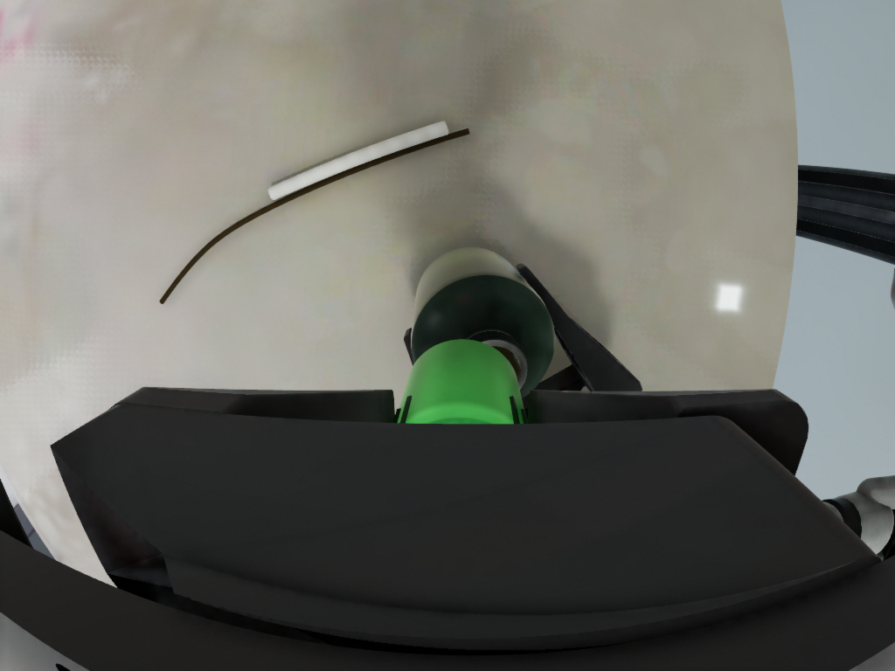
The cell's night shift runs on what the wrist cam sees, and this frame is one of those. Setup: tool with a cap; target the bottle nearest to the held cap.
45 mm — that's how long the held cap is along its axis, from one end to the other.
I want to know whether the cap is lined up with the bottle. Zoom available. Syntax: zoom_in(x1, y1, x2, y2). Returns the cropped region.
zoom_in(340, 280, 570, 510)
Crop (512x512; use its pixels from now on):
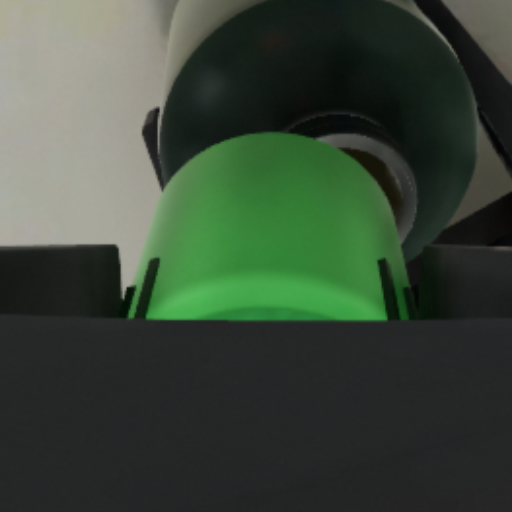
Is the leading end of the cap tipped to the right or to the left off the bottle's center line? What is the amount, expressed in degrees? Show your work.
Leading end at [272, 247]
10 mm back along its center line: [271, 280]
If it were straight, that would be at [277, 280]
The difference has a component of 5.8 px to the left
At about 7.26 px/mm, that's 5.8 / 7.26 = 0.8 mm
Its rear end leans asin(0.8 / 10) = 5° that way, so its leading end points to the right
Answer: 5° right
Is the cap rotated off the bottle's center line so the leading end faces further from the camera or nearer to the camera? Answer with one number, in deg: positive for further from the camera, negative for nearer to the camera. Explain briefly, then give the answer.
If it were straight, the cap would be seen about 28° from end-on
It's seen about 28° from end-on
Its rear end leans 28 - 28 = 0°
Answer: 0
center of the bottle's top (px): [340, 209]
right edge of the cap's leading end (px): [395, 223]
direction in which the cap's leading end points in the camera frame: [0.05, -0.34, 0.94]
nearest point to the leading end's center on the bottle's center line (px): [351, 245]
